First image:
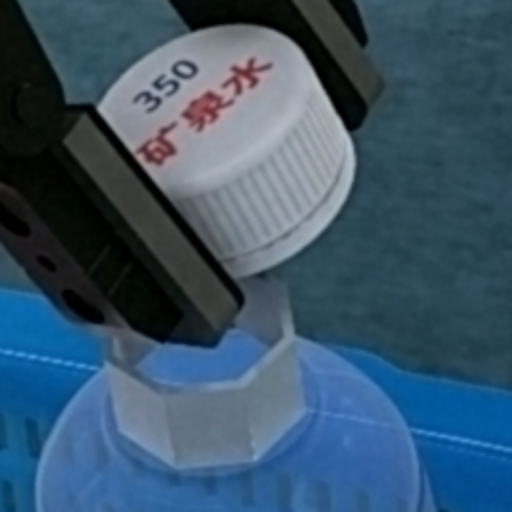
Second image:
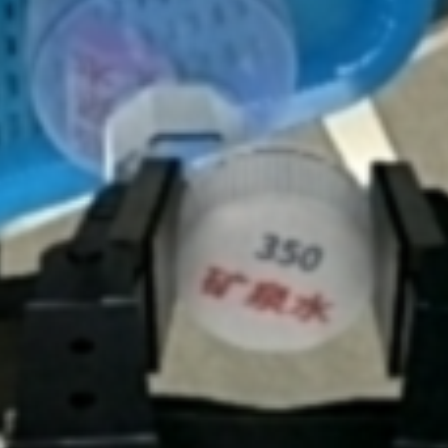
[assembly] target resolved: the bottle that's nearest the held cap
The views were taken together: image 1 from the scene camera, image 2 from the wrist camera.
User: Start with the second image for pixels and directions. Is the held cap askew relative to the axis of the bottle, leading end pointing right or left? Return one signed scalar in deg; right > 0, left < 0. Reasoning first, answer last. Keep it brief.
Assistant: Leading end at [275, 220]
10 mm back along its center line: [275, 256]
If it were straight, that would be at [287, 263]
The difference has a component of 10.3 px left
At about 6.08 px/mm, that's 10.3 / 6.08 = 1.7 mm
Its back end leans asin(1.7 / 10) = 10° that way, so its leading end points right
Answer: 10
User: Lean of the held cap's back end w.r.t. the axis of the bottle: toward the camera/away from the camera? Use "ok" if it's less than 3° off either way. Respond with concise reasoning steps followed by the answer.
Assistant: If it were straight, the held cap would be seen about 49° from end-on
It's seen about 36° from end-on
Its back end leans 49 - 36 = 13° toward the camera, so its leading end points away from the camera
Answer: Toward
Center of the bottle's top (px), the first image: [196, 320]
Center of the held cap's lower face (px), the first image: [242, 190]
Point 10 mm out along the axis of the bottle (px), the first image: [186, 263]
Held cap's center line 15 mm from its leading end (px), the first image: [198, 112]
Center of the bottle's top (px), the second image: [182, 186]
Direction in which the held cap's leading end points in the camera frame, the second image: [0.01, -0.44, 0.90]
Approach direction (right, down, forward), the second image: [-0.19, -0.60, 0.78]
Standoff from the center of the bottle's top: 11.4 mm
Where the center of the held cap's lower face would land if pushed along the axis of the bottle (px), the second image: [262, 174]
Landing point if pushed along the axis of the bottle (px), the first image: [252, 253]
